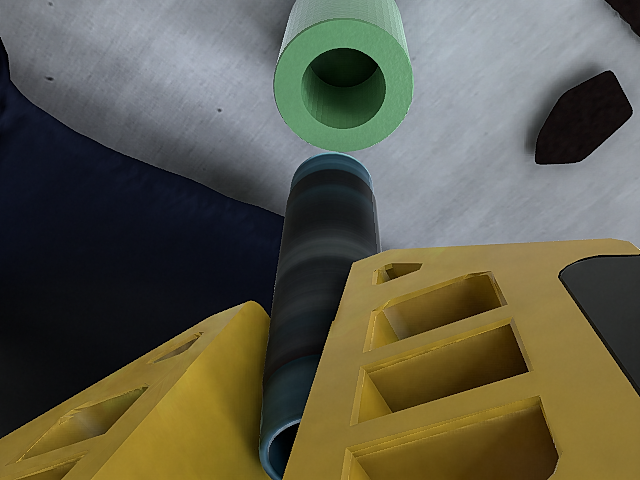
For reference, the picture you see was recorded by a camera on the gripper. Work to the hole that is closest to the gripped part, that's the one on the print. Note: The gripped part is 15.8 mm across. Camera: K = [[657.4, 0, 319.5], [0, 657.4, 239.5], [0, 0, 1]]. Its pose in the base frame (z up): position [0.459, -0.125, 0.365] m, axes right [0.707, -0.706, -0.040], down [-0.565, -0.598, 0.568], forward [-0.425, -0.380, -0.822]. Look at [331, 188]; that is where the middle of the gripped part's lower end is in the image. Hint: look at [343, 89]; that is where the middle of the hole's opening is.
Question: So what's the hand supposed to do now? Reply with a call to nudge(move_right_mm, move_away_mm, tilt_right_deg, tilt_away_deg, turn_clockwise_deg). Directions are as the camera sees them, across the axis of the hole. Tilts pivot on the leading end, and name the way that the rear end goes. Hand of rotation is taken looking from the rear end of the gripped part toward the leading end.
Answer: nudge(1.4, -6.3, -1, 0, 0)

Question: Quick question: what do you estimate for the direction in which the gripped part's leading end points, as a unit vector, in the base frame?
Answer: [-0.01, 0.01, -1.00]

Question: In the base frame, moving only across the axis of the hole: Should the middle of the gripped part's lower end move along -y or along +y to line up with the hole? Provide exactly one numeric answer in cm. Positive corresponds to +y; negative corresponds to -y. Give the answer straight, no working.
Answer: 0.33

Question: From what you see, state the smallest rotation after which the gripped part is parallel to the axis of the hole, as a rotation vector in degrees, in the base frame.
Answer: [-1, -1, 0]

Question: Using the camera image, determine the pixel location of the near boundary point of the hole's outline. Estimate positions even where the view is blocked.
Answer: [344, 47]

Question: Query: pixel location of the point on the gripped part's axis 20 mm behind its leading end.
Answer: [330, 253]

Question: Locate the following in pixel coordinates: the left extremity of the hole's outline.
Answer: [300, 88]

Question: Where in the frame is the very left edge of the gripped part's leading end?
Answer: [290, 187]

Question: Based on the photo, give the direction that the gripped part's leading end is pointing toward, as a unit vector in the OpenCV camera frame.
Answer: [0.02, -0.57, 0.82]

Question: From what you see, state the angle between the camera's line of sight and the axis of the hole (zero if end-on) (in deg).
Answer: 22

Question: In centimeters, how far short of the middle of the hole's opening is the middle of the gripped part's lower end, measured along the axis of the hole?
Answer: 3.11 cm

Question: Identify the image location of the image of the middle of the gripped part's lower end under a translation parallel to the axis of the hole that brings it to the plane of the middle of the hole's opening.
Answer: [335, 116]
